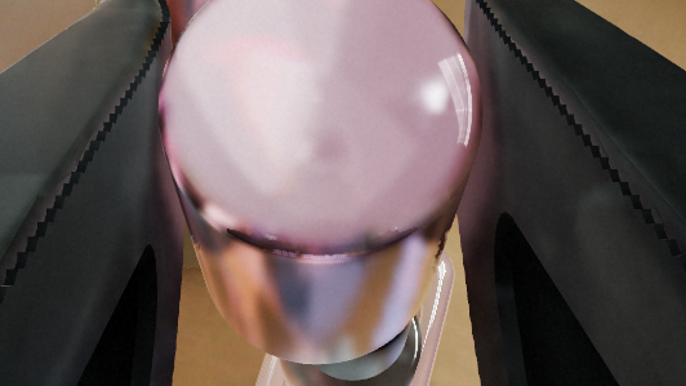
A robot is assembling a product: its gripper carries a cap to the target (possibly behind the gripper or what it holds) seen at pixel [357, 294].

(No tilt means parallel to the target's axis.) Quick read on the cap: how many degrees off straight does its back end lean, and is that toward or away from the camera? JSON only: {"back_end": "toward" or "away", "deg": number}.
{"back_end": "toward", "deg": 3.6}

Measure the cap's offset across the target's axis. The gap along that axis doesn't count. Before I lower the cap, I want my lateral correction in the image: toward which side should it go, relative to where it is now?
The right.

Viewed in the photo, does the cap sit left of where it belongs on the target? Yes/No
Yes

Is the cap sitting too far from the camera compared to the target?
No

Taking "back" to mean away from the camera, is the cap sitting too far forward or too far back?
too far forward

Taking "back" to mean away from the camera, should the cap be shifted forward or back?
back
